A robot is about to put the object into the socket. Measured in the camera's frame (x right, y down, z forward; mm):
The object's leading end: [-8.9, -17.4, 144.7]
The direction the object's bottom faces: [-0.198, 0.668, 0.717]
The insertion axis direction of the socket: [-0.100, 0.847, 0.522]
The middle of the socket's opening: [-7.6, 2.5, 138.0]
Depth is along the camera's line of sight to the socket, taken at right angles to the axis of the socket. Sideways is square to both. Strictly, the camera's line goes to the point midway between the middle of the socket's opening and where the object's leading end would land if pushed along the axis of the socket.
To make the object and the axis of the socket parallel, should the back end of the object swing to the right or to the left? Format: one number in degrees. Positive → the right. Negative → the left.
-6
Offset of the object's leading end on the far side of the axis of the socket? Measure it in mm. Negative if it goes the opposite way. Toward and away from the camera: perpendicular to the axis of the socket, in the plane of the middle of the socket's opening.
16
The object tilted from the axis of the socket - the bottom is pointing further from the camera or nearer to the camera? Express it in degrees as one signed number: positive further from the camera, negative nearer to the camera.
15
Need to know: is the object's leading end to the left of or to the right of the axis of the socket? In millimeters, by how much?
2 mm left
